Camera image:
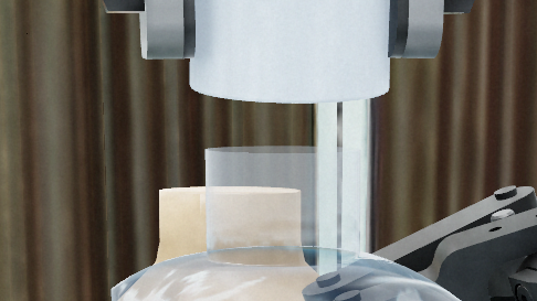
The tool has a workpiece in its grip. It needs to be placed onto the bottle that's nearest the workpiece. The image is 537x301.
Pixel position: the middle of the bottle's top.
(282, 254)
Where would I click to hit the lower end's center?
(289, 88)
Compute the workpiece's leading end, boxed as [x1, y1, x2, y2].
[189, 74, 388, 103]
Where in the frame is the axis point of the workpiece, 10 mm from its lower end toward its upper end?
(290, 19)
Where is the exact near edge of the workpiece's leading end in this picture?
(289, 103)
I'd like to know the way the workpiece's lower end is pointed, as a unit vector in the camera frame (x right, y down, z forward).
[-0.02, 0.95, 0.31]
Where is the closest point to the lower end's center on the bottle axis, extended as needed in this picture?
(281, 88)
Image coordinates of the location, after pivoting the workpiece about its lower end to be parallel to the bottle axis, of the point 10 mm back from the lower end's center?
(289, 19)
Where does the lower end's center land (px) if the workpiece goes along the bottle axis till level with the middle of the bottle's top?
(290, 260)
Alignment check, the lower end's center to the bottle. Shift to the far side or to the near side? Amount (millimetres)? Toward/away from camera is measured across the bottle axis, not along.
Far side, 8 mm
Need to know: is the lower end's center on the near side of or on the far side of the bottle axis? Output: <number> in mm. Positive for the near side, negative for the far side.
8
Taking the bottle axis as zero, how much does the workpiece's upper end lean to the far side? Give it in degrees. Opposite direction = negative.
-9
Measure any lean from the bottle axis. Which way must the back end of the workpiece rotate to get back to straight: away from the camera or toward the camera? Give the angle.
Away from the camera, 9°
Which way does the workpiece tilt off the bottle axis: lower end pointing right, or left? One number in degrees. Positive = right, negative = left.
-1
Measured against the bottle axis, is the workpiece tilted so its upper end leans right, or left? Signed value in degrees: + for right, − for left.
1
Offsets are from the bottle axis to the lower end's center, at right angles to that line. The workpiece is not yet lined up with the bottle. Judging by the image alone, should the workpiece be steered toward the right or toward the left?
Toward the left
